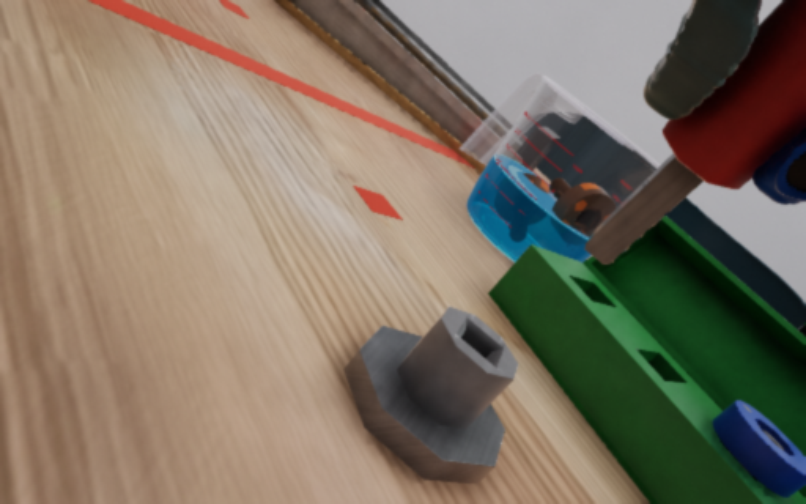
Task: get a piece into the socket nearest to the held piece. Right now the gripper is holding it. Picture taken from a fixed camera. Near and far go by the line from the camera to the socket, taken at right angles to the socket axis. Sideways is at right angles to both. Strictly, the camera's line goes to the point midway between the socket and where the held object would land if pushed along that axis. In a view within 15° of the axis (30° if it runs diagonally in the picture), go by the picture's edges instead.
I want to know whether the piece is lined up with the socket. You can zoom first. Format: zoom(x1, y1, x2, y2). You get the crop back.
zoom(380, 120, 740, 480)
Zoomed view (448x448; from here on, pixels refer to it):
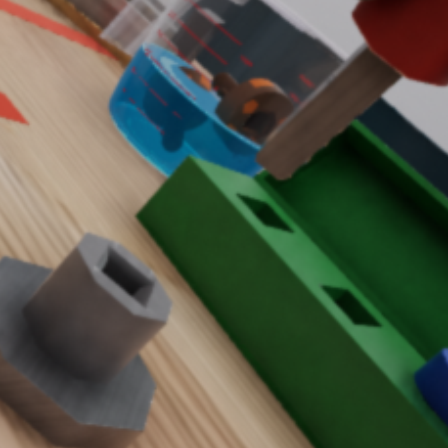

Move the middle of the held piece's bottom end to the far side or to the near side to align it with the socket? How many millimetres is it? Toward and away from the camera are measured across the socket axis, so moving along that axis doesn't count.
5.3 mm to the near side

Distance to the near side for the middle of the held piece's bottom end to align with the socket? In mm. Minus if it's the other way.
5.3

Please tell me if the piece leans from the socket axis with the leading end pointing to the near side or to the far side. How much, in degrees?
23 deg to the far side

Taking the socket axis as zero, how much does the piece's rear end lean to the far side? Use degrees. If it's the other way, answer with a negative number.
-23

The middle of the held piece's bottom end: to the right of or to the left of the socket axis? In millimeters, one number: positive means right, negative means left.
6.1

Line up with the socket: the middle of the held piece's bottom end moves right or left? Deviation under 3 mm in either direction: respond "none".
left

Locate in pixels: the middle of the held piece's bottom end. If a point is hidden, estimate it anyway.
x=270, y=164

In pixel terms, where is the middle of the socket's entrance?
x=126, y=275

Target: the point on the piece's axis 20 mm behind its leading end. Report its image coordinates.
x=340, y=98

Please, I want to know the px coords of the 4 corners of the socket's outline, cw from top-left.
x=109, y=247, x=152, y=283, x=143, y=305, x=98, y=266

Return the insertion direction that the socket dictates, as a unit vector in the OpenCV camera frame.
[-0.57, 0.73, 0.36]

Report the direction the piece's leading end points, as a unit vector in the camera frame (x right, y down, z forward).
[-0.40, 0.59, 0.70]

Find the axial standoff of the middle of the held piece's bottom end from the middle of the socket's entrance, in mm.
36.5

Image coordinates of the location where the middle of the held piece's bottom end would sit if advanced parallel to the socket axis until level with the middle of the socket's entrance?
x=154, y=288

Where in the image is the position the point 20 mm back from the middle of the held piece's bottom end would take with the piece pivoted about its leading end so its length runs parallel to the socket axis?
x=343, y=86
